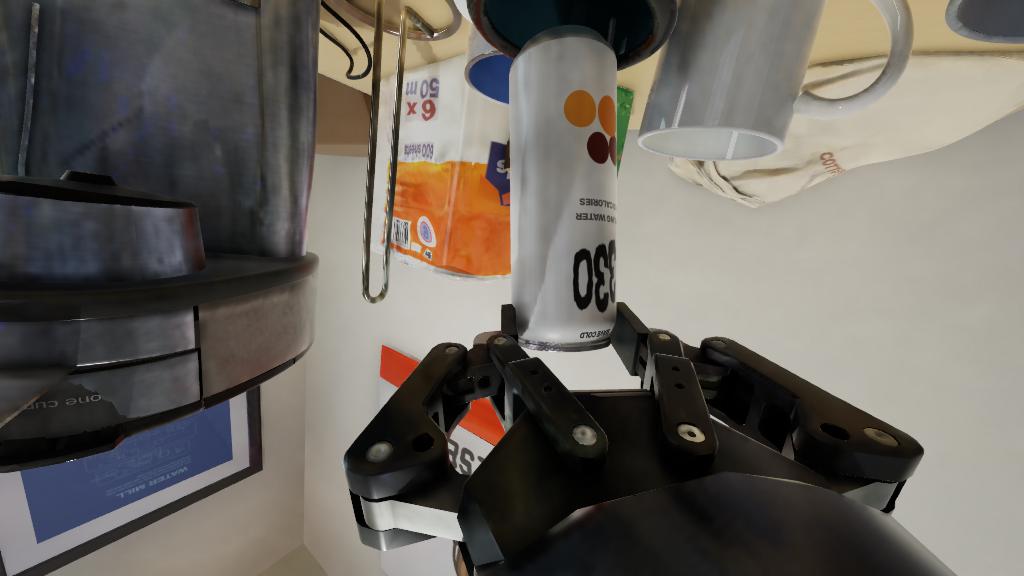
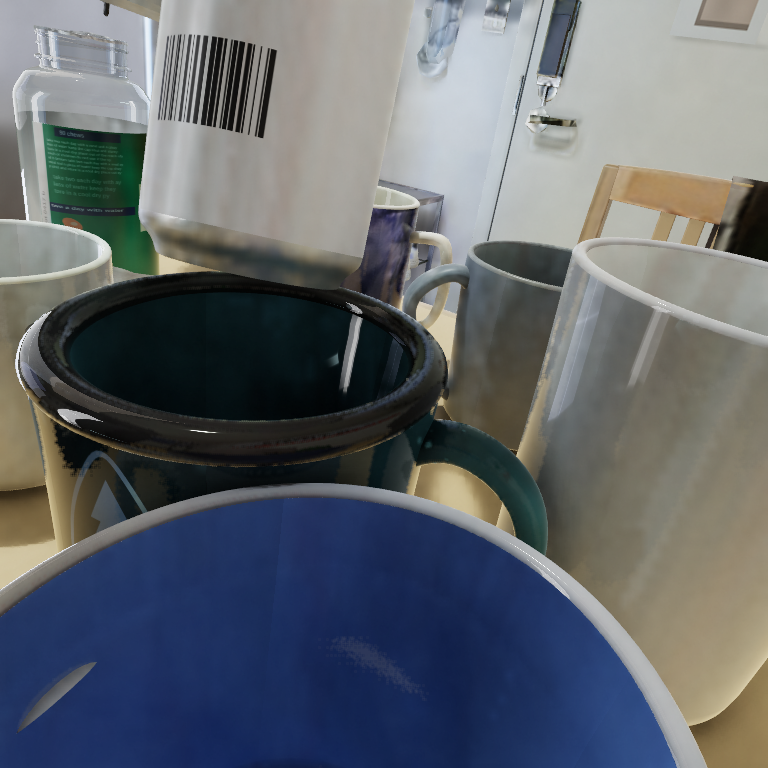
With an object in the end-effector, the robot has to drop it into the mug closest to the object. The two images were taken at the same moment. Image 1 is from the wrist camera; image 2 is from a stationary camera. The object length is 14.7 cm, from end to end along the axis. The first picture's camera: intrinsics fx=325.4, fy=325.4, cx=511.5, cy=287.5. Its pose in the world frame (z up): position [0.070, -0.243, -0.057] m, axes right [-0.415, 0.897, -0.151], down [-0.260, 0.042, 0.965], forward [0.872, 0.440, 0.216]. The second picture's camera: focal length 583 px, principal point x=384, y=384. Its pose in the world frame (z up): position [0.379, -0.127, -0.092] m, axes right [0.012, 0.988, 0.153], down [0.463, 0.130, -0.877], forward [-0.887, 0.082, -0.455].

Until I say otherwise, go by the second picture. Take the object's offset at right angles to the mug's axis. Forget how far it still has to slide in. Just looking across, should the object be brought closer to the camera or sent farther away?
closer
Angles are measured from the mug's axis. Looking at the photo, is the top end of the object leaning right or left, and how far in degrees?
Right, 6.5°
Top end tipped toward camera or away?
away
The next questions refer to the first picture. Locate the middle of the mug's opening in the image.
x=565, y=30
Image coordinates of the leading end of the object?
x=561, y=58
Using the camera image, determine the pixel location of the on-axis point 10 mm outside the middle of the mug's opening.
x=561, y=51
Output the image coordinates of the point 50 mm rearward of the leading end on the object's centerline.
x=563, y=156
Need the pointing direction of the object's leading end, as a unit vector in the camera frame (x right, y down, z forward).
[-0.02, -1.00, -0.02]
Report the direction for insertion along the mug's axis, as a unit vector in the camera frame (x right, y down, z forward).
[0.15, -0.96, -0.22]
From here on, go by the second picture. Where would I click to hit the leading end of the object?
x=250, y=270
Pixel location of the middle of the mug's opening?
x=250, y=330
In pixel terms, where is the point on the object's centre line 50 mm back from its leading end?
x=286, y=57
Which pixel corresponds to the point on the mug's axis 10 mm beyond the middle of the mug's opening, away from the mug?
x=252, y=293
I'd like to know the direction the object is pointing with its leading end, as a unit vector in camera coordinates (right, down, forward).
[-0.21, 0.95, 0.21]
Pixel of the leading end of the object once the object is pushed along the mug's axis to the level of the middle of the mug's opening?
x=247, y=324
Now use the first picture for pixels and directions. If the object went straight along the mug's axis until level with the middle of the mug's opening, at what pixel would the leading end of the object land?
x=566, y=26
